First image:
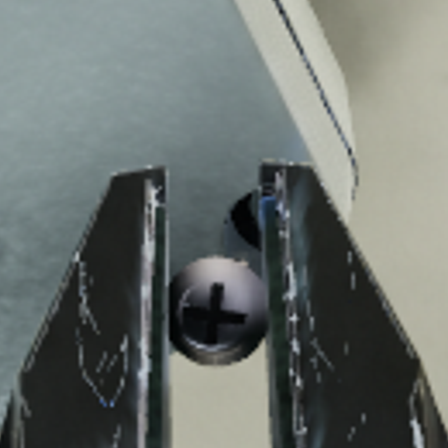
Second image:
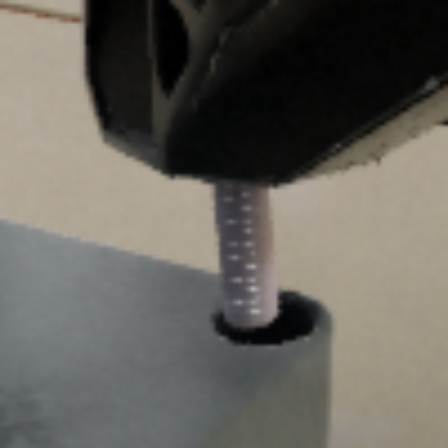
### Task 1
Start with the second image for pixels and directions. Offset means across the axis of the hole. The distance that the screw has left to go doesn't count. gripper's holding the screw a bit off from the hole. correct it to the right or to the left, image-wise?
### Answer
to the right

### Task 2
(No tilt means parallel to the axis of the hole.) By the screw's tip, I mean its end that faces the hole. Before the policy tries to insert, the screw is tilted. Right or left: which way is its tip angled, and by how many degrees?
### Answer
Right, 7 degrees

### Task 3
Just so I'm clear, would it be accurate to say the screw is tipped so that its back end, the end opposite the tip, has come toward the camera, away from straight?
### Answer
No

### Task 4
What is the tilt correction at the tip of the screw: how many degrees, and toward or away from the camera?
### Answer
11° away from the camera

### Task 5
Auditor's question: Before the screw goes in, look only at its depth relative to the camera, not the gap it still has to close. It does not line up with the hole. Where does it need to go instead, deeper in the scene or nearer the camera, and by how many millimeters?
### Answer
Deeper in the scene, 4 mm
